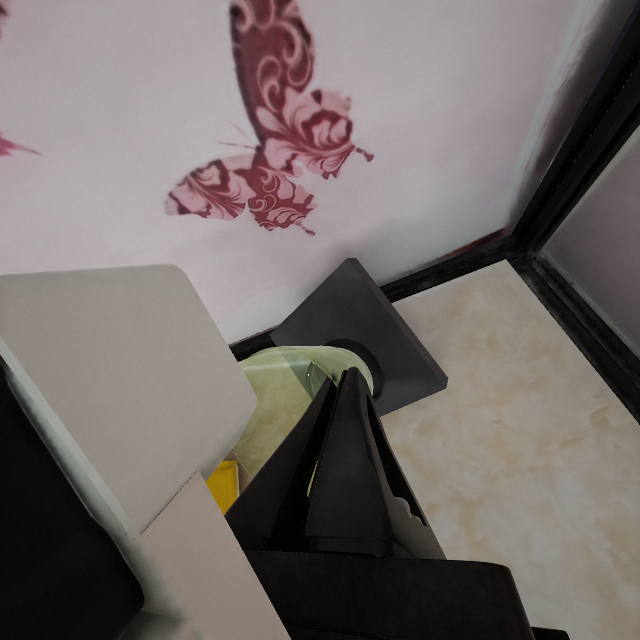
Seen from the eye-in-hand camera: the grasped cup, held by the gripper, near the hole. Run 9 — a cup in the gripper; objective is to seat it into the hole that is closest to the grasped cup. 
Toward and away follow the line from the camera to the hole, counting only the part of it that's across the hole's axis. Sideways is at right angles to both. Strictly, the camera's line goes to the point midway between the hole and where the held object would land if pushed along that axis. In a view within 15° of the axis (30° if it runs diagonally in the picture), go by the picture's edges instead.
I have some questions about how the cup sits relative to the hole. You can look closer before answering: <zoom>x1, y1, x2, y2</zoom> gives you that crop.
<zoom>220, 310, 410, 500</zoom>
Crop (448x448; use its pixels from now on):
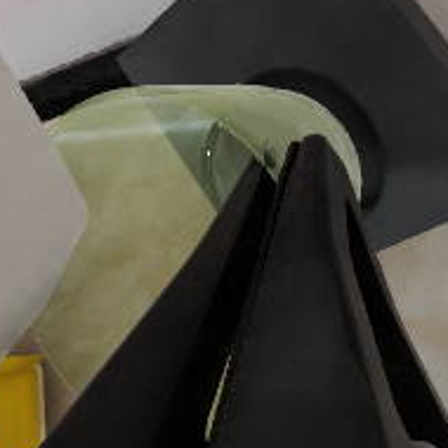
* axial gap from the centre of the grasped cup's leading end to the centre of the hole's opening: 8.1 mm
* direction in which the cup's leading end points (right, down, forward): [0.42, -0.02, 0.91]

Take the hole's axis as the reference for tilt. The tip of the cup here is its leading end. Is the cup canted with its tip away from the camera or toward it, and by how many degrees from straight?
Tip away from the camera, 13.4°
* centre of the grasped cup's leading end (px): (279, 171)
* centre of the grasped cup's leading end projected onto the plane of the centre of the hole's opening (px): (289, 162)
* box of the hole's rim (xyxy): [225, 67, 385, 233]
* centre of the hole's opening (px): (298, 151)

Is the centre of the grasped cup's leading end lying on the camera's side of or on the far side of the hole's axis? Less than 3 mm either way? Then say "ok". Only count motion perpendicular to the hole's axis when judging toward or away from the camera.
far side

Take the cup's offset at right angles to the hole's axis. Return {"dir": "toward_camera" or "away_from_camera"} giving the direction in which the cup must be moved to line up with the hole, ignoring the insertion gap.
{"dir": "toward_camera"}
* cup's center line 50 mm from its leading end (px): (221, 213)
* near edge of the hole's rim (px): (356, 99)

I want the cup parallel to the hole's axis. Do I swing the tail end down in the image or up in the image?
down

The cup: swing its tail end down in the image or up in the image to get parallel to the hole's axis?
down
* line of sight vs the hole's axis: 35.8 degrees
